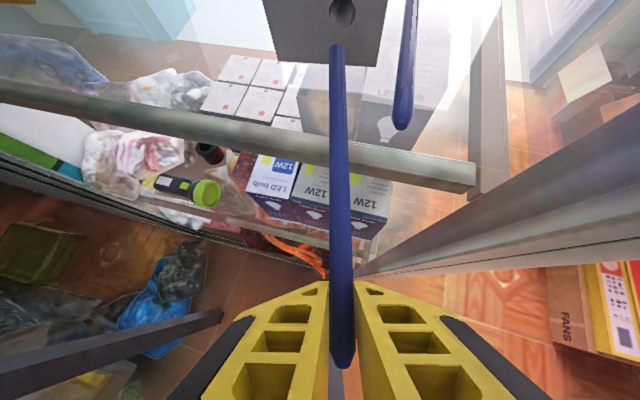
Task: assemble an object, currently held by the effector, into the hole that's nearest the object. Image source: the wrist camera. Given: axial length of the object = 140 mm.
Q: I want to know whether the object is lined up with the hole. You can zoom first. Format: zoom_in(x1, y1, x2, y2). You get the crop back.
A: zoom_in(250, 0, 410, 160)
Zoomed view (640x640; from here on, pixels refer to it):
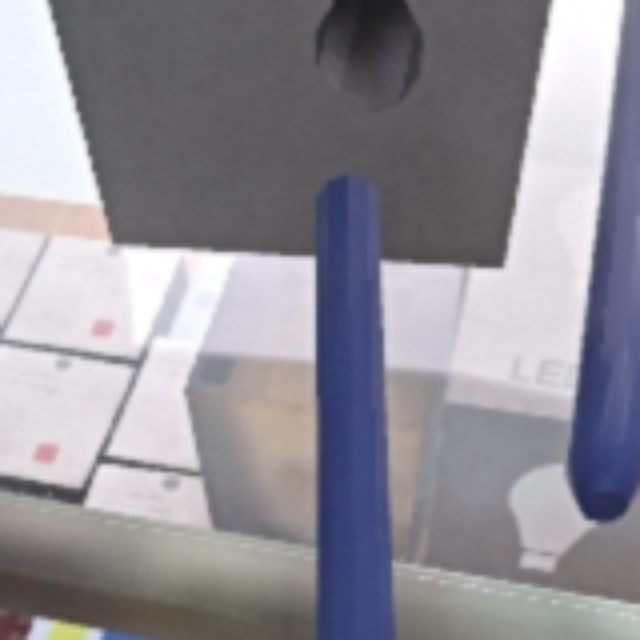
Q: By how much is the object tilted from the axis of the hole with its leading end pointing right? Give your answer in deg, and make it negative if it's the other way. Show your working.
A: Leading end at (347, 202)
50 mm back along its center line: (354, 581)
If it were straight, that would be at (271, 529)
The difference has a component of 97.5 px right
At about 9.12 px/mm, that's 97.5 / 9.12 = 10.7 mm
Its tail end leans asin(10.7 / 50) = 12° that way, so its leading end points left
So: -12
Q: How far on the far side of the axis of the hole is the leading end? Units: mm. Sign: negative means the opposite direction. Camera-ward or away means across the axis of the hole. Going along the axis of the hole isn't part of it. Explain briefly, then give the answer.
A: Leading end at (347, 202), hole at (368, 53)
Gap along the axis ≈ 20.0 mm
Pushed straight in, it lands at (371, 99)
Its miss has a component of 43.2 px to the far side
Scale that way ≈ 8.76 px/mm
Offset = 43.2 / 8.76 = 4.9 mm
So: 4.9
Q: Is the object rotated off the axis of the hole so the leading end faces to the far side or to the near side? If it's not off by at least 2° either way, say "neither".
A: Near side
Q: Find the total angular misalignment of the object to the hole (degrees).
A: 15°
